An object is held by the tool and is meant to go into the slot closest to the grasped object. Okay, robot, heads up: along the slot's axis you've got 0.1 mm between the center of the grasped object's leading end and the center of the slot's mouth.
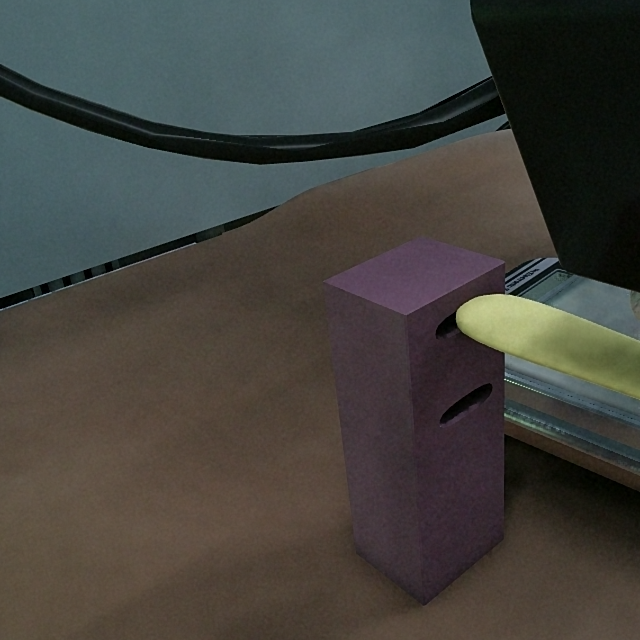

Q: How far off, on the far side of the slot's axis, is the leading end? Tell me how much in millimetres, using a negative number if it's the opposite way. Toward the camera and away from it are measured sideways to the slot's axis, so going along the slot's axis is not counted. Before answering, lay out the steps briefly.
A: Leading end at (465, 305), slot at (464, 317)
Gap along the axis ≈ 0.1 mm
Pushed straight in, it lands at (464, 305)
Its miss has a component of 4.2 px towards the camera
Scale that way ≈ 2.11 px/mm
Offset = 4.2 / 2.11 = 2.0 mm
Answer: -2.0

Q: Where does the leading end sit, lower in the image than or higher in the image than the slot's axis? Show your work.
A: Leading end at (465, 305), slot at (464, 317)
Gap along the axis ≈ 0.1 mm
Pushed straight in, it lands at (464, 305)
Its miss has a component of 11.4 px up in the image
Scale that way ≈ 3.6 px/mm
Offset = 11.4 / 3.6 = 3.2 mm
Answer: higher
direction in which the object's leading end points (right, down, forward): [-0.64, -0.30, 0.71]
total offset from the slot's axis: 3.7 mm
